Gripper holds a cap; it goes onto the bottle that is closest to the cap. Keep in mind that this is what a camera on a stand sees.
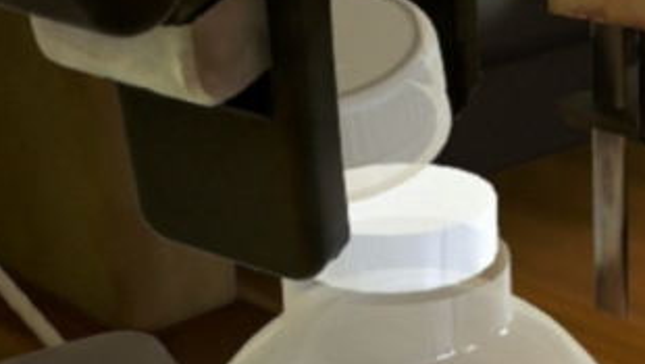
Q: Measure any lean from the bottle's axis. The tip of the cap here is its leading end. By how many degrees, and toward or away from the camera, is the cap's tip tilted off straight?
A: 15.9 degrees, away from the camera.
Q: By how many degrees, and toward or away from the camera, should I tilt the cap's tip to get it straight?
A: 15.9 degrees, toward the camera.
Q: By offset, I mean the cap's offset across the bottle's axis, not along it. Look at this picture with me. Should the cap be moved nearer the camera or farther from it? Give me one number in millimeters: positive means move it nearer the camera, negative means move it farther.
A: +4 mm
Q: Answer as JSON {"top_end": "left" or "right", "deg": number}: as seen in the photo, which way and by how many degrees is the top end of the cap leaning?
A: {"top_end": "left", "deg": 5.0}
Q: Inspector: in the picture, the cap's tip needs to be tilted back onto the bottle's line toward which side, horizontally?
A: Left
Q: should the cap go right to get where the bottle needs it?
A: yes
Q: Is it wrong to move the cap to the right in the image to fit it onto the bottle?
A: No
